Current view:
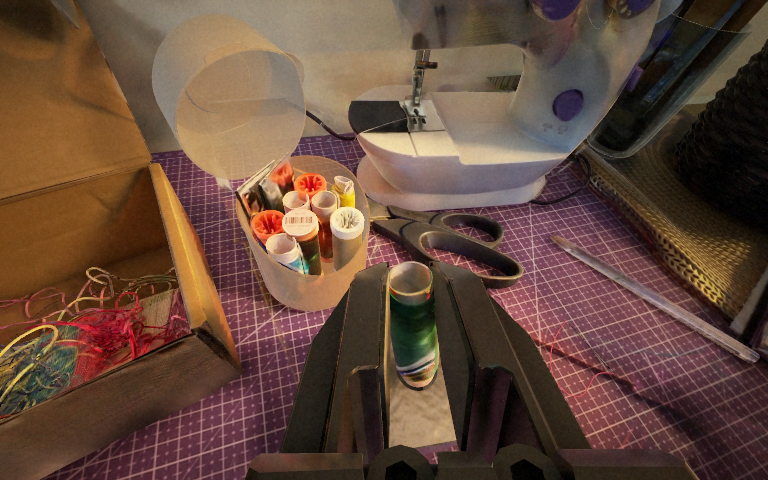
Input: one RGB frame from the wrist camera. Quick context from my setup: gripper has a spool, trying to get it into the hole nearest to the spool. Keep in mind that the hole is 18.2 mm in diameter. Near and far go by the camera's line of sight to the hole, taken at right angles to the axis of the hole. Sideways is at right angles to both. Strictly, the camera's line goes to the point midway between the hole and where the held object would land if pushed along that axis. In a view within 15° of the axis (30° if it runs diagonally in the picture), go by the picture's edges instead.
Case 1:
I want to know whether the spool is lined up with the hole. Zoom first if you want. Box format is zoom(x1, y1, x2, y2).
zoom(330, 250, 500, 420)
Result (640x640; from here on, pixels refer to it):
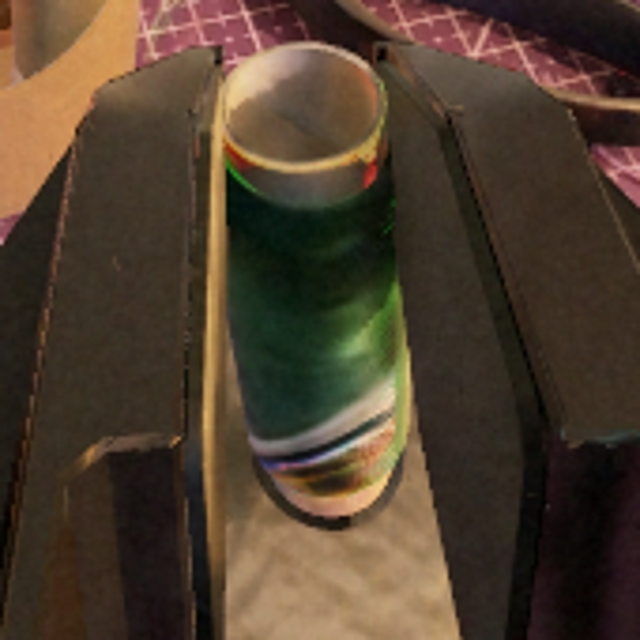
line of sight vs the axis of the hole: 19°
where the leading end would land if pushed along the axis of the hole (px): (313, 482)
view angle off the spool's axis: 27°
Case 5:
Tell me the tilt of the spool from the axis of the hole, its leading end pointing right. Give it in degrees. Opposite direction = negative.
16
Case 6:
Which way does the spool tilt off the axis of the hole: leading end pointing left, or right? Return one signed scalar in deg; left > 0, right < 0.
-16
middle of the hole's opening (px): (327, 446)
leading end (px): (329, 456)
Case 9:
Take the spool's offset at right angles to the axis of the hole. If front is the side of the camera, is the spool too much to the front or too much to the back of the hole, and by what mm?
Too much to the front, 4.3 mm.
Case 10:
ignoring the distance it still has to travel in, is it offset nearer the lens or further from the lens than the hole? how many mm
nearer the lens, 4.3 mm
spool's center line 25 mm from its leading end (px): (319, 325)
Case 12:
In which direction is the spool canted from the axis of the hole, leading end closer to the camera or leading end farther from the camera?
closer
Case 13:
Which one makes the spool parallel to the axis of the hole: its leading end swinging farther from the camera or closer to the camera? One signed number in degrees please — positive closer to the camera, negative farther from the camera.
-4
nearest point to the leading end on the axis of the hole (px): (343, 418)
